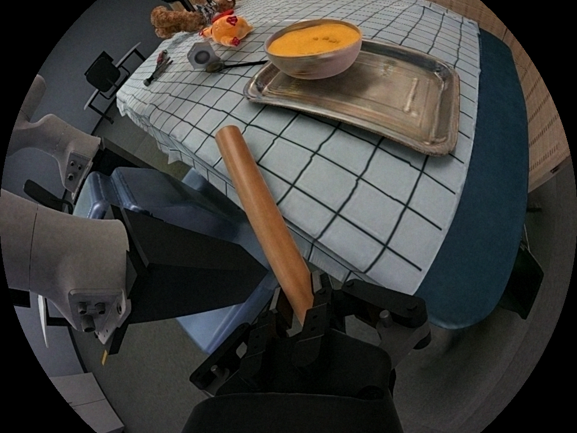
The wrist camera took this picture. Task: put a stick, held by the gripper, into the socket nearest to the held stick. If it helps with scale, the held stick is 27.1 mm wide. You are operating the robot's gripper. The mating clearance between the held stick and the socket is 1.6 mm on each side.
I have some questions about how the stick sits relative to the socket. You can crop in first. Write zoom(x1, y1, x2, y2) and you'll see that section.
zoom(80, 10, 320, 250)
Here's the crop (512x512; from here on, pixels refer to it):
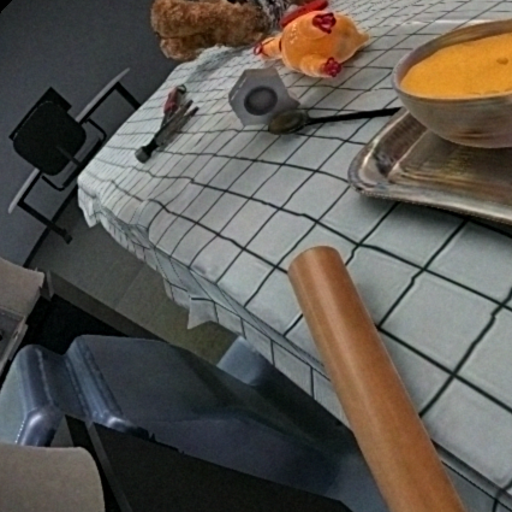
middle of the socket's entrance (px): (260,100)
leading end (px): (313,264)
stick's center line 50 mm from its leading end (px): (350,347)
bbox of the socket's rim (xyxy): [243, 85, 277, 115]
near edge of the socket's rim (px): (256,86)
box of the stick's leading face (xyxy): [286, 244, 339, 282]
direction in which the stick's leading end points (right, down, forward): [-0.44, -0.88, 0.15]
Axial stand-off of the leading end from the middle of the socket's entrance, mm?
Can't tell exactly from this far: about 231 to 275 mm. A closer look would settle it.
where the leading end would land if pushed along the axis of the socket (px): (265,109)
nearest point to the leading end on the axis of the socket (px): (305,250)
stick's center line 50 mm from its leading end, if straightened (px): (339,338)
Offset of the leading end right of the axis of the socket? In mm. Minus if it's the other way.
1.7
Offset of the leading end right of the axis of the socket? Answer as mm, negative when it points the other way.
1.7
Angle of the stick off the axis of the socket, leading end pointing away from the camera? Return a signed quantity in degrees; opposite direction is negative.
-11.5
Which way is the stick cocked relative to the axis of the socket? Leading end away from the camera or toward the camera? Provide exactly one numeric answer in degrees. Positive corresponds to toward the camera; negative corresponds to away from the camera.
11.5
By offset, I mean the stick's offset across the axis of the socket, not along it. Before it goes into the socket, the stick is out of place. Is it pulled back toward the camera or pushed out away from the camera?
Pushed out
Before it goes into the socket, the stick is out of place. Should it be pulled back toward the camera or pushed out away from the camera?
Pulled back
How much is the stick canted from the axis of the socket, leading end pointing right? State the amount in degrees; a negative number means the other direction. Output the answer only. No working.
-3.8
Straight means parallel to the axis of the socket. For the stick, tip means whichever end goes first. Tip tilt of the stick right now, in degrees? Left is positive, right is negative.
+3.8°
